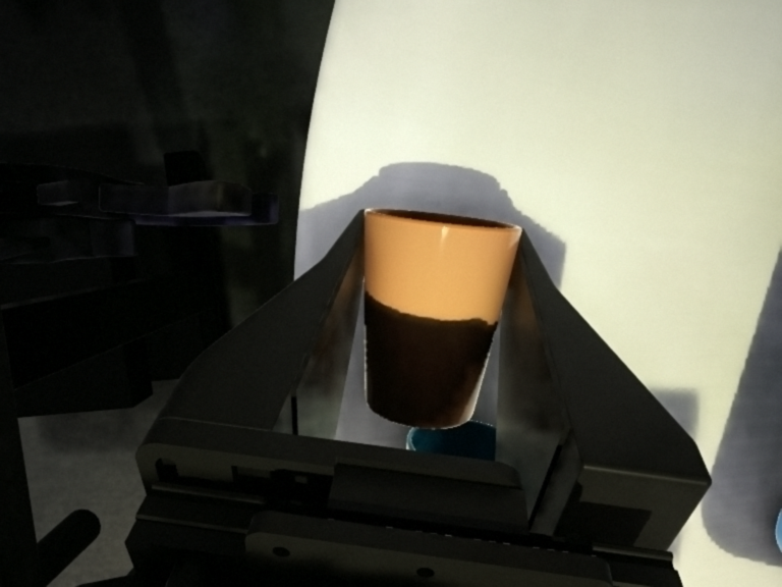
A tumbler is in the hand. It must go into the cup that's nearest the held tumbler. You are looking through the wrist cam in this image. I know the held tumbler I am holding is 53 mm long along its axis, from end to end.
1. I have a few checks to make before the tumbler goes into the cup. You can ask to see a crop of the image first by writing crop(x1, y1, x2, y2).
crop(160, 107, 640, 587)
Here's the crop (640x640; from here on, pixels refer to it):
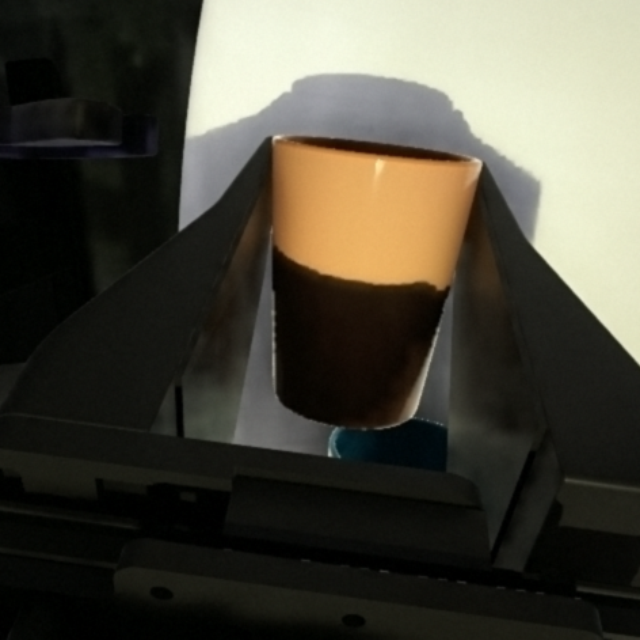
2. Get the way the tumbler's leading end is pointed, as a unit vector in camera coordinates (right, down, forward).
[-0.11, 0.97, 0.20]
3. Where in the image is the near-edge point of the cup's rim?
[410, 491]
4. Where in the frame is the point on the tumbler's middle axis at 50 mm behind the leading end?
[374, 161]
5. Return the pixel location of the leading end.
[344, 399]
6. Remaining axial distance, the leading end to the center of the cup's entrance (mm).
21.0 mm
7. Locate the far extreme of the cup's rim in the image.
[414, 419]
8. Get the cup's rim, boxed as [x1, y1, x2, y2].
[335, 416, 490, 494]
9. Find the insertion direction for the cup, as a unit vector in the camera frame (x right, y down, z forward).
[-0.12, 0.97, 0.21]
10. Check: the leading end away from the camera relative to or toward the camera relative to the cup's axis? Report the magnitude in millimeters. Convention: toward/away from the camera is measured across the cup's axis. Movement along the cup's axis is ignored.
Toward, 24.3 mm
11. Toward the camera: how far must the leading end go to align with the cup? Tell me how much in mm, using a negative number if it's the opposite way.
-24.3
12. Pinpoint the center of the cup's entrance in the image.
[412, 451]
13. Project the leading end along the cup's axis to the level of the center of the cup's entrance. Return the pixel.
[332, 489]
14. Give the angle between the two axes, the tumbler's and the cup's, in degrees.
1 degree
